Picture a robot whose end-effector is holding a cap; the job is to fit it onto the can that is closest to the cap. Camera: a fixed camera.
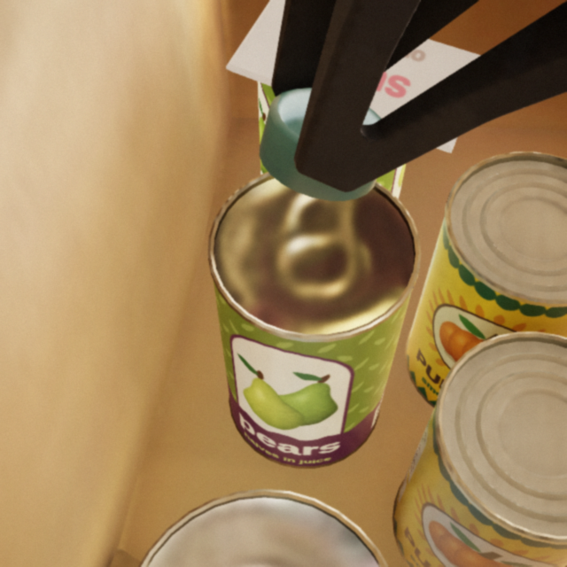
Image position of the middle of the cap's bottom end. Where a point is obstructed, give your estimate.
(318, 162)
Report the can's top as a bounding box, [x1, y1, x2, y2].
[214, 172, 414, 336]
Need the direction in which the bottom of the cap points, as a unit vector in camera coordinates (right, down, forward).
[-0.23, 0.71, 0.66]
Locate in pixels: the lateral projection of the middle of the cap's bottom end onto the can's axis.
(319, 161)
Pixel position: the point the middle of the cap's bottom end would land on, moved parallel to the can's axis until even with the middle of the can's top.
(312, 249)
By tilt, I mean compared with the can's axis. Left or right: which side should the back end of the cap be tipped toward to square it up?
Left
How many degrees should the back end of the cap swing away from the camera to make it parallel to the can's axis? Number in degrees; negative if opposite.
-15.8
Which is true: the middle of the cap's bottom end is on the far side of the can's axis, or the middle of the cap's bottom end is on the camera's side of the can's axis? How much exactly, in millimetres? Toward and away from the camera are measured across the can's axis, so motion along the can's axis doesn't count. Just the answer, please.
camera's side, 0.4 mm
